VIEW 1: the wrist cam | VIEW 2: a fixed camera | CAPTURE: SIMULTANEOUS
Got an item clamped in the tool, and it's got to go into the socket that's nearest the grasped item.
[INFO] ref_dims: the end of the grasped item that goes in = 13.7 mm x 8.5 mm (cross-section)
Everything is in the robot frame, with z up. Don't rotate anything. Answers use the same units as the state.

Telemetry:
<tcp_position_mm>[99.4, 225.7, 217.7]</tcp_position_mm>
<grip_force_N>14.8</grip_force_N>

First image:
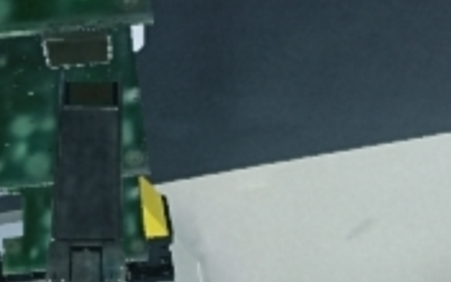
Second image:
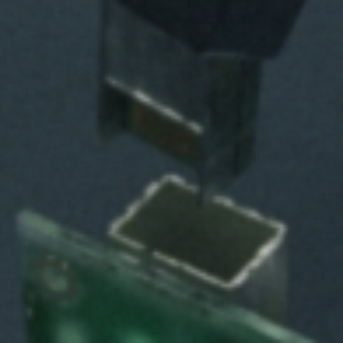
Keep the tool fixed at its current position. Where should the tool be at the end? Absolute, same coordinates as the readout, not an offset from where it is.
[99.4, 225.7, 217.7]
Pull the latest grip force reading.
14.8 N
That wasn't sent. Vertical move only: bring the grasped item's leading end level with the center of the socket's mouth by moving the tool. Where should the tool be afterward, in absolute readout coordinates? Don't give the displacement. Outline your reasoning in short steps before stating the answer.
Now at [99.4, 225.7, 217.7]
Move by [0.0, 0.0, -7.9]
x: 99.4 + 0.0 = 99.4
y: 225.7 + 0.0 = 225.7
z: 217.7 - 7.9 = 209.8
Answer: [99.4, 225.7, 209.8]
